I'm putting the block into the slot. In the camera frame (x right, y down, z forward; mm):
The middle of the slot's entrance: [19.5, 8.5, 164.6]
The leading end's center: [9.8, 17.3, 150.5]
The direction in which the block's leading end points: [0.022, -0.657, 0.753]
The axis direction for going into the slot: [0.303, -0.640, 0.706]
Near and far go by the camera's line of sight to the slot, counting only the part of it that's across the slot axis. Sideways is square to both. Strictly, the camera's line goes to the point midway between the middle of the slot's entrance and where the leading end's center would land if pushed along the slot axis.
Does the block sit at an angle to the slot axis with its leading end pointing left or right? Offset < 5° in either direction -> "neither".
Left
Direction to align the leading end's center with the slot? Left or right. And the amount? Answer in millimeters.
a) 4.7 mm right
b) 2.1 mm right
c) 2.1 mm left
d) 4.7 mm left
a
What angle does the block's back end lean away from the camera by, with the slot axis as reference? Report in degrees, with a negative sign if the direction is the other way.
-4
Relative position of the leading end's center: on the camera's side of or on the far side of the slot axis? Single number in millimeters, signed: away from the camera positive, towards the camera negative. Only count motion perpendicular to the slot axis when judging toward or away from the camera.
-2.2
